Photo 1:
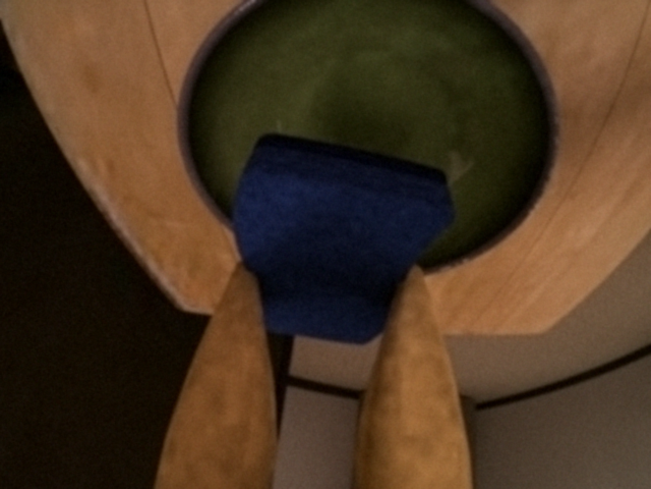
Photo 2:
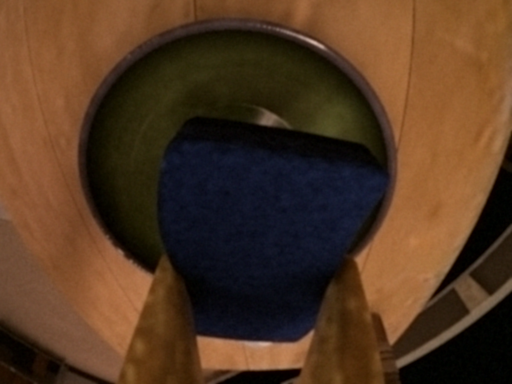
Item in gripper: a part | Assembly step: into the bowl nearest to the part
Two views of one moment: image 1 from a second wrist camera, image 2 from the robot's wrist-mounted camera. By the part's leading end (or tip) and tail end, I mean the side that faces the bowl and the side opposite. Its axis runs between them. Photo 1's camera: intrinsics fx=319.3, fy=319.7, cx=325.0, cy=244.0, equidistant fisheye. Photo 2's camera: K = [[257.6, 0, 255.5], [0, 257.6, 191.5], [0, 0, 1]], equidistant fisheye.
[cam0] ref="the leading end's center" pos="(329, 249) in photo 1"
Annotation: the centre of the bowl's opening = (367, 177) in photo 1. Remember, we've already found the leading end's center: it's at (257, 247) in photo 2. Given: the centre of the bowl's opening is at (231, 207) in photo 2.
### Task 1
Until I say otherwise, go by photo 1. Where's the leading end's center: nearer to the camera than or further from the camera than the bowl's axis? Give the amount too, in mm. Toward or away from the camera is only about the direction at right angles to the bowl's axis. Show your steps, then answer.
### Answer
Photo 1: leading end at (329, 249), bowl at (367, 177)
Photo 2: leading end at (257, 247), bowl at (231, 207)
Let g be the gap along the axis, d the offset away from photo 1's camera, and s the offset to the right in photo 1
s ≈ -15.7 mm
In photo 1 it looks 32.6 mm out along the axis: 0.65 g + 0.76 d + 0.05 s = 32.6
In photo 2 it looks 16.6 mm out along the axis: 0.6 g - 0.79 d + 0.13 s = 16.6
Solving: g = 41.8 mm, d = 8.2 mm
Final answer: 8.2 mm further
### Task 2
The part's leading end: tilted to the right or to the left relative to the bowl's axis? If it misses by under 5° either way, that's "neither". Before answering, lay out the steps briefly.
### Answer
Leading end at (329, 249)
20 mm back along its center line: (325, 287)
If it were straight, that would be at (325, 287)
The difference has a component of 0.1 px to the right
At about 2.38 px/mm, that's 0.1 / 2.38 = 0.0 mm
Its tail end leans asin(0.0 / 20) = 0° that way
Final answer: neither
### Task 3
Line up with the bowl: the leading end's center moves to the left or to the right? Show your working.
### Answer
Leading end at (329, 249), bowl at (367, 177)
Gap along the axis ≈ 41.8 mm
Pushed straight in, it lands at (337, 187)
Its miss has a component of 29.5 px to the left
Scale that way ≈ 1.89 px/mm
Offset = 29.5 / 1.89 = 15.6 mm
Final answer: Right
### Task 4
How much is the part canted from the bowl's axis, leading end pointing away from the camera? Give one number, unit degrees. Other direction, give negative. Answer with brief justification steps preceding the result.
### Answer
If it were straight, the part would be seen about 54° from end-on
It's seen about 53° from end-on
Its tail end leans 54 - 53 = 1° nearer to the camera, so its leading end points further from the camera
Final answer: 1
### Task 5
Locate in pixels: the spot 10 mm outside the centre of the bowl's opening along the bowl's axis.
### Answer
(367, 190)
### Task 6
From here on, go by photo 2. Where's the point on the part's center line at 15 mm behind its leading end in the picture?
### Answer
(257, 273)
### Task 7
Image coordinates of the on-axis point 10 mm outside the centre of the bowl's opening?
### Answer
(229, 217)
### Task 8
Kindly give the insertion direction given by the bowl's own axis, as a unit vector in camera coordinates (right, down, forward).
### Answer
[0.00, -0.55, 0.84]
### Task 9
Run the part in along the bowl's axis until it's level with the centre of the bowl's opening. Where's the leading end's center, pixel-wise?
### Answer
(257, 195)
